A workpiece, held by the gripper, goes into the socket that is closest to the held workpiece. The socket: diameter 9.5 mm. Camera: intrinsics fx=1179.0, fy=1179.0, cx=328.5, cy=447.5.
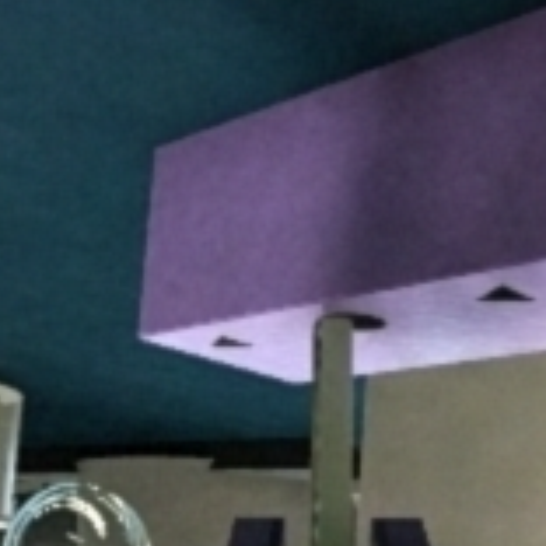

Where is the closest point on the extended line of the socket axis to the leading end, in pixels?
(352, 328)

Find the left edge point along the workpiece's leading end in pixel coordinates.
(312, 321)

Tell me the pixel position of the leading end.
(333, 321)

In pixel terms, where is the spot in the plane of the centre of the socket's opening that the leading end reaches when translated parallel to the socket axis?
(333, 315)

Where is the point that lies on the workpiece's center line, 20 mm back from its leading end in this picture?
(331, 462)

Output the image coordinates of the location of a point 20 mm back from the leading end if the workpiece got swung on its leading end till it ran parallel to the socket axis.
(323, 463)

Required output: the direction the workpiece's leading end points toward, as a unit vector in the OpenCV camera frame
[0.01, -0.98, 0.19]

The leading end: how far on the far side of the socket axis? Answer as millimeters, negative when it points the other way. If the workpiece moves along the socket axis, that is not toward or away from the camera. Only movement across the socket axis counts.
-3

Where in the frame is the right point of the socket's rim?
(387, 324)

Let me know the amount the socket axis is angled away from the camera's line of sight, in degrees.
75

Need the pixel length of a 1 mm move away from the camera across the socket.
1.8

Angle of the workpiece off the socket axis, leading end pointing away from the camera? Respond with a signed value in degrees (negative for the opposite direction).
2

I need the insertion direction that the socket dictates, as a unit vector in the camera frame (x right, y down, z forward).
[0.07, -0.99, 0.16]

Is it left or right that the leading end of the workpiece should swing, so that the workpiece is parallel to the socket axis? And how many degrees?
3 deg right

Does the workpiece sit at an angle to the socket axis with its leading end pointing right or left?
Left

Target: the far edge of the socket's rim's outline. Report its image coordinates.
(352, 330)

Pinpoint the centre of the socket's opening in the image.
(353, 322)

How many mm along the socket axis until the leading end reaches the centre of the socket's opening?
1 mm

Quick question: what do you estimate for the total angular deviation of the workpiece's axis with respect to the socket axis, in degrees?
4
